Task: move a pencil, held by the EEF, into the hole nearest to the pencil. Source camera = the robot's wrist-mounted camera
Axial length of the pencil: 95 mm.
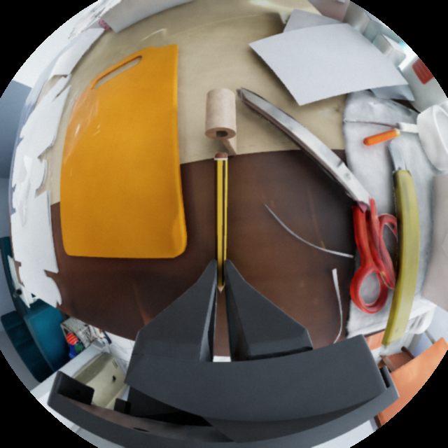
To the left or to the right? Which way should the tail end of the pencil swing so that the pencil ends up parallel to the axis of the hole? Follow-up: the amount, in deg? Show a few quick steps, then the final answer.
Leading end at (221, 152)
50 mm back along its center line: (220, 239)
If it were straight, that would be at (221, 250)
The difference has a component of 0.7 px to the left
At about 1.81 px/mm, that's 0.7 / 1.81 = 0.4 mm
Its tail end leans asin(0.4 / 50) = 0° that way
Answer: 0°
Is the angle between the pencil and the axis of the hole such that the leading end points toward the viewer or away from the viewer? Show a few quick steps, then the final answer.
If it were straight, the pencil would be seen about 71° from end-on
It's seen about 90° from end-on
Its tail end leans 90 - 71 = 19° away from the viewer, so its leading end points toward the viewer
Answer: Toward
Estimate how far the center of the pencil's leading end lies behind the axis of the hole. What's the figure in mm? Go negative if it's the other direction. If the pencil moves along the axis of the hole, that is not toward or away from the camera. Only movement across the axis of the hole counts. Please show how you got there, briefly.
Leading end at (221, 152), hole at (220, 134)
Gap along the axis ≈ 8.4 mm
Pushed straight in, it lands at (221, 137)
Its miss has a component of 3.9 px away from the viewer
Scale that way ≈ 0.79 px/mm
Offset = 3.9 / 0.79 = 4.9 mm
Answer: 4.9
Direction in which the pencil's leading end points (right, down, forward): [0.01, -0.92, -0.39]
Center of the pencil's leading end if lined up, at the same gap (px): (220, 149)
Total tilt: 19°
